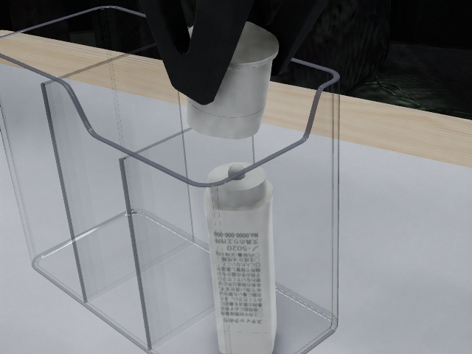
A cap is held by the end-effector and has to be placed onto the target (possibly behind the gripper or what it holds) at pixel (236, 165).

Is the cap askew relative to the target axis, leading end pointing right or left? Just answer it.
Left
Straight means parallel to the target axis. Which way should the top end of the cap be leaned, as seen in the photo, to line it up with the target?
Left
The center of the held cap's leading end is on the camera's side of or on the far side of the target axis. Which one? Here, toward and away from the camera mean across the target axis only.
Camera's side
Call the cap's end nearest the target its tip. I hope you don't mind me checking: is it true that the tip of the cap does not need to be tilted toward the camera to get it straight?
No
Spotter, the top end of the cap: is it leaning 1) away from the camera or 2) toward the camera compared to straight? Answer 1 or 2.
2
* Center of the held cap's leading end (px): [224, 117]
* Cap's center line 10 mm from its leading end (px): [227, 88]
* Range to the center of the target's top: 25.6 cm
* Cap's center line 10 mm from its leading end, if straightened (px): [222, 86]
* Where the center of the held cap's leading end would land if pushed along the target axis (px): [228, 173]
